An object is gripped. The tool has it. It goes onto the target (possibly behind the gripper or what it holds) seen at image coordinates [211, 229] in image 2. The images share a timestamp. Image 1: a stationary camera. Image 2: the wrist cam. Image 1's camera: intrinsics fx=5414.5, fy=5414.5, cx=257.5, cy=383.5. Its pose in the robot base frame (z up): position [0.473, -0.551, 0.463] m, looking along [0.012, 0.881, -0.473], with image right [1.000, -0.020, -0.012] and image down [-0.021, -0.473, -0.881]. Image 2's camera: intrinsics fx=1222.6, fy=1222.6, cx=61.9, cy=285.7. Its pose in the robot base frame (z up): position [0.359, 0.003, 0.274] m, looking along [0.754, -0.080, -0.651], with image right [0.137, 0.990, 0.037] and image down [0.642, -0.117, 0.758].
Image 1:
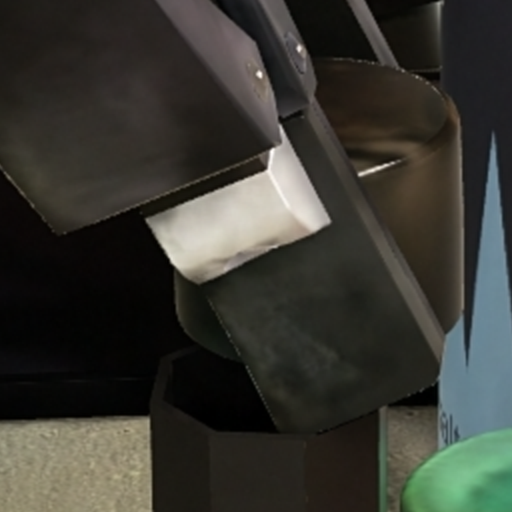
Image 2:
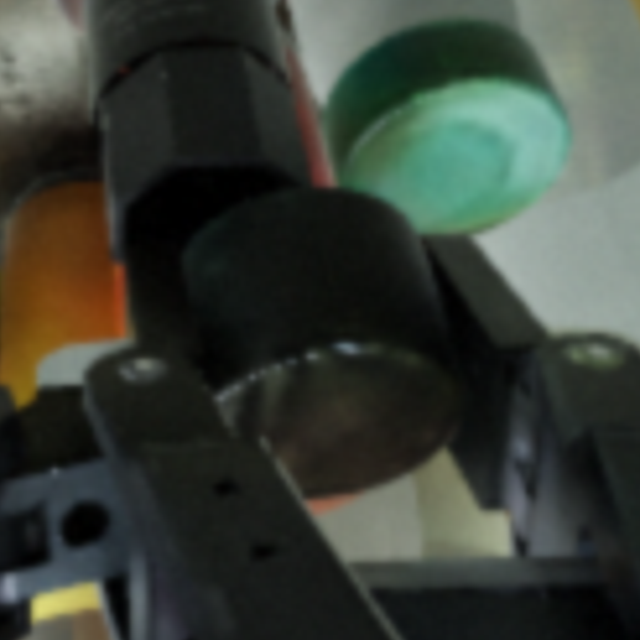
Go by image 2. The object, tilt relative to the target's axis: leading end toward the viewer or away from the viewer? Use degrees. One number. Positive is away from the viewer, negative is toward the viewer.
1
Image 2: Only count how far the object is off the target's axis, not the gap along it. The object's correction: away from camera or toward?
Toward the camera.
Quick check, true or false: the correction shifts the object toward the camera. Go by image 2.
True
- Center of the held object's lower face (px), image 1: (320,306)
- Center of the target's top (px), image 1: (268,384)
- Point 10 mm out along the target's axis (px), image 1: (267,308)
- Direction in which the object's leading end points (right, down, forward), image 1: [0.03, 0.88, 0.47]
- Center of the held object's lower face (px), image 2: (295,276)
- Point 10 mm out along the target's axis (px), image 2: (220,285)
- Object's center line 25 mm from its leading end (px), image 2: (328,427)
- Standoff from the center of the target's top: 4.5 mm
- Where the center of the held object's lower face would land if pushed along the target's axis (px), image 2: (290,251)
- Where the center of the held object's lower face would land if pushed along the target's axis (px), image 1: (320,340)
